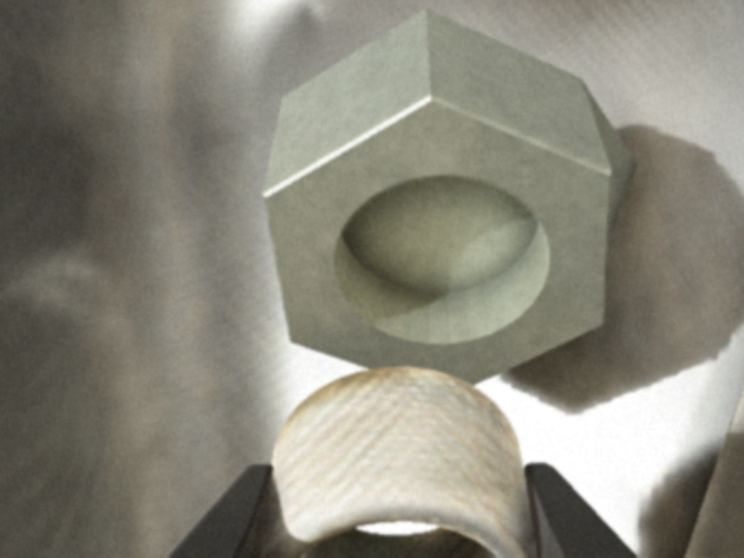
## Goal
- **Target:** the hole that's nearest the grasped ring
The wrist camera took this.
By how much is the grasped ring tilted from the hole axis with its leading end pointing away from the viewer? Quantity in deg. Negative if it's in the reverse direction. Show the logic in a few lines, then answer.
If it were straight, the grasped ring would be seen about 50° from end-on
It's seen about 45° from end-on
Its rear end leans 50 - 45 = 5° toward the viewer, so its leading end points away from the viewer
Final answer: 5
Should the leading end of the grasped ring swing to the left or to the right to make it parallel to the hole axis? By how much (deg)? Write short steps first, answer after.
Leading end at (397, 461)
10 mm back along its center line: (397, 528)
If it were straight, that would be at (397, 534)
The difference has a component of 0.8 px to the right
At about 9.08 px/mm, that's 0.8 / 9.08 = 0.1 mm
Its rear end leans asin(0.1 / 10) = 1° that way, so its leading end points to the left
Final answer: Right, 1 degree
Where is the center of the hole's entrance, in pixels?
(441, 264)
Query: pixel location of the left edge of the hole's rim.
(333, 267)
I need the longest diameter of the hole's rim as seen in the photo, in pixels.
215 px
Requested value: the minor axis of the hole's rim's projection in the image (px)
167 px
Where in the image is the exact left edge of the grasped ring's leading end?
(273, 465)
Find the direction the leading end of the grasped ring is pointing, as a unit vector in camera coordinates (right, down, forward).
[-0.02, -0.46, 0.89]
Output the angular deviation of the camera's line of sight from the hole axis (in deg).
39 degrees
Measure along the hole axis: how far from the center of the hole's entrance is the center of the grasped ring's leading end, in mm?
35.8 mm
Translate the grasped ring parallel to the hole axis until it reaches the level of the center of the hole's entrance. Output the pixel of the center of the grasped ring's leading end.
(397, 269)
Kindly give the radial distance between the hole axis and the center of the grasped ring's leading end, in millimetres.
6.6 mm
